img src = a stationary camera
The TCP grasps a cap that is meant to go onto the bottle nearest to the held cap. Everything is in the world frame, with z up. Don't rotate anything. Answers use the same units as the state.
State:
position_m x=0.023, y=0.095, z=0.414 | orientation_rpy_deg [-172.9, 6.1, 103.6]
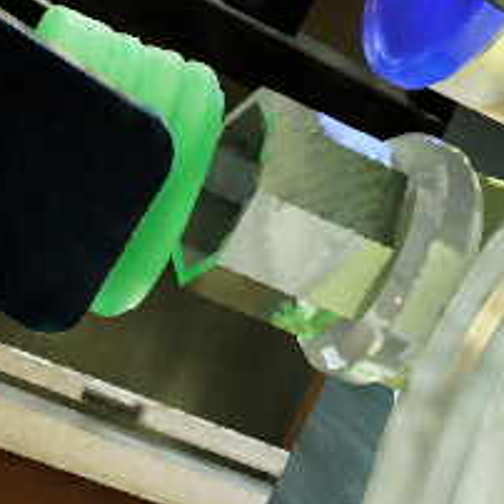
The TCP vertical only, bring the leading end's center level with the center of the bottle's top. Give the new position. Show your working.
Now at x=0.023, y=0.095, z=0.414
Move by x=0.000, y=0.000, z=-0.003
x: 0.023 + 0.000 = 0.023
y: 0.095 + 0.000 = 0.095
z: 0.414 - 0.003 = 0.411
Answer: x=0.023, y=0.095, z=0.411

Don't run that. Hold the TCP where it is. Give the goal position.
x=0.023, y=0.095, z=0.414
